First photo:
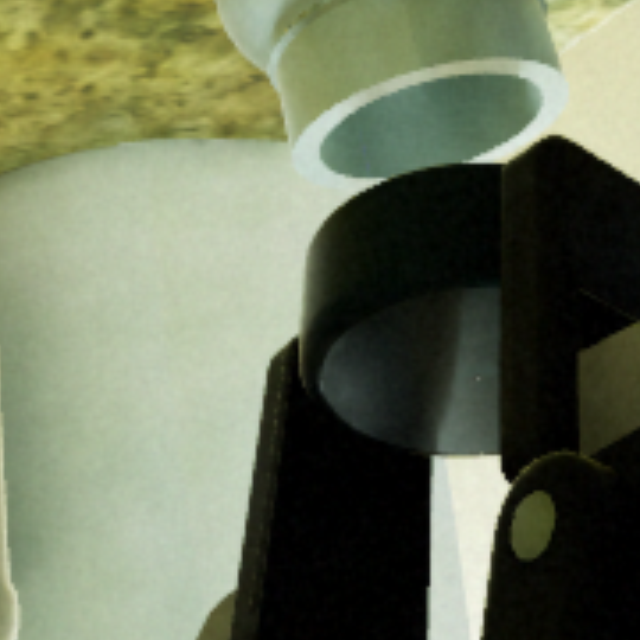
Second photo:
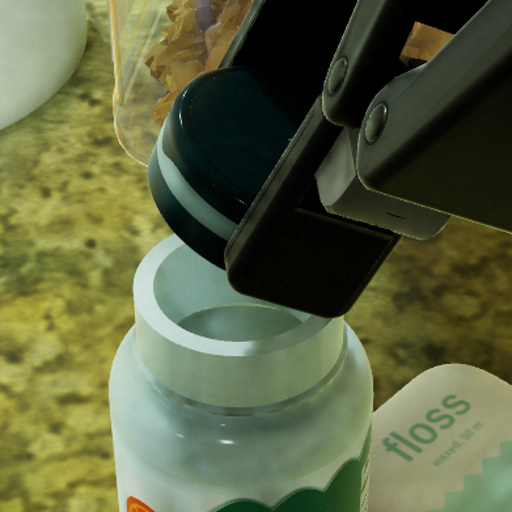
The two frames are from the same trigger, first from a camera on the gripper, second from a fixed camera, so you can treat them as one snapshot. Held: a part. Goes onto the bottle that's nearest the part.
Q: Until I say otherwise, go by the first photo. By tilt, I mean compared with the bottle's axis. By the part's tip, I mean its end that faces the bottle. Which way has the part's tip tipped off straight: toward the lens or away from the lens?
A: Away from the lens, by 19°.
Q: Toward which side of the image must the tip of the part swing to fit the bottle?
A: Left
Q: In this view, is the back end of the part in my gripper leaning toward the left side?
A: Yes
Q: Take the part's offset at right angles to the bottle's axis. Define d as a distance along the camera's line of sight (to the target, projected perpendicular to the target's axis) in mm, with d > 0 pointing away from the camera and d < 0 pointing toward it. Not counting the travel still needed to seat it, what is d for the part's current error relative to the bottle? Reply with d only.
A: -4.8
